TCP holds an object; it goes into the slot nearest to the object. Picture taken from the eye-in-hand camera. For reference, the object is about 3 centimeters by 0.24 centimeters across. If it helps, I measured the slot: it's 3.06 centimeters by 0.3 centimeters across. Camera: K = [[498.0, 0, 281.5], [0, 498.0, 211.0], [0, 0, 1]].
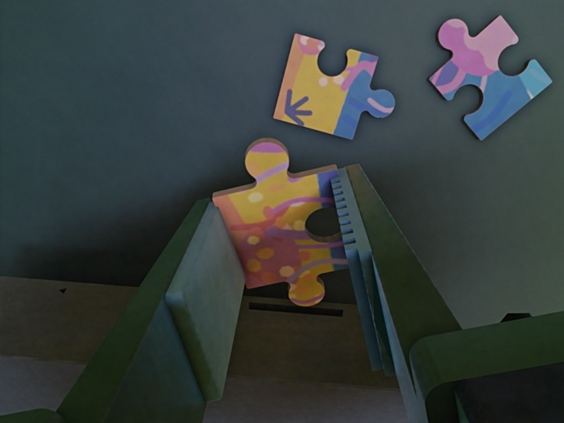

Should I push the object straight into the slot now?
Not yet. Tilt the object's back end 17° right, pivoting on its leading end. Roll it 6° clockwise, as seen from its back end. Shift the object 4 mm left and 14 mm to the far side. Then push it straight in.
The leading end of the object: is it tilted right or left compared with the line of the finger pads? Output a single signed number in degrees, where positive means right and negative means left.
0
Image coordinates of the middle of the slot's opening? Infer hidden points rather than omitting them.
(295, 309)
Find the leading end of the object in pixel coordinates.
(310, 302)
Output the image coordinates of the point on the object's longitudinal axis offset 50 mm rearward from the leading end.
(262, 145)
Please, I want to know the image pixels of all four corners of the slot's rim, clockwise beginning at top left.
(248, 302), (343, 309), (343, 316), (247, 309)
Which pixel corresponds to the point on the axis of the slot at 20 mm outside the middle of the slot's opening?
(299, 263)
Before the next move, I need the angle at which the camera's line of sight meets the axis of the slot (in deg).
42°
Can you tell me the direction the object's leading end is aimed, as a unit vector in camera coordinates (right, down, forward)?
[0.24, 0.80, 0.55]
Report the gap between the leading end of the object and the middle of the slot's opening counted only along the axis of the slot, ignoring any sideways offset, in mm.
18 mm
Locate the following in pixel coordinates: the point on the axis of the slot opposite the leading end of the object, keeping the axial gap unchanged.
(299, 268)
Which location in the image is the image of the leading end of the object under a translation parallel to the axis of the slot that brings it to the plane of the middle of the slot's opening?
(305, 345)
